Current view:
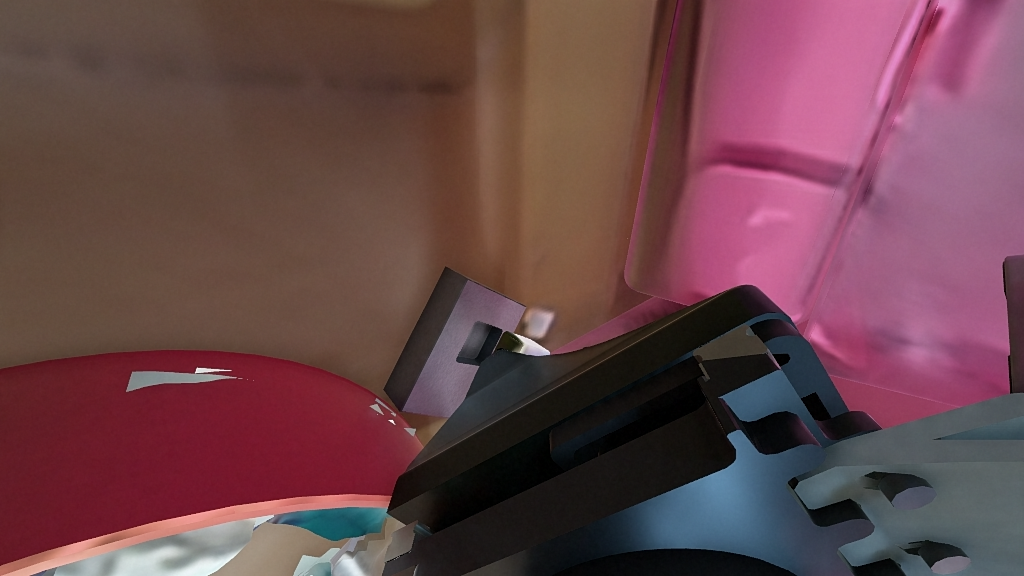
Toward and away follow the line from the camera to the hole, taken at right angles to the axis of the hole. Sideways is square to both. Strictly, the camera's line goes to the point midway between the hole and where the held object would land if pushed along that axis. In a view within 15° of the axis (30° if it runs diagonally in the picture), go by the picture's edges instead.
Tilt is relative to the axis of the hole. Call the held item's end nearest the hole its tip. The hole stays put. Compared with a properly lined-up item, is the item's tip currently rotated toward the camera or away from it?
The tip is rotated 4° away from the camera.

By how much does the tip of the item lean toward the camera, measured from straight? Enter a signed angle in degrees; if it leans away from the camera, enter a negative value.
-4°

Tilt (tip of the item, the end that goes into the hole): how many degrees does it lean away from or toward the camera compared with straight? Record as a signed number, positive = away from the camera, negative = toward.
4°

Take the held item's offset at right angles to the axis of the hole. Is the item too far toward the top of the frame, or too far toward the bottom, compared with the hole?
Too far toward the top

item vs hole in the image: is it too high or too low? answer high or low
high

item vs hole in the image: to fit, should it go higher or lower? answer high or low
low
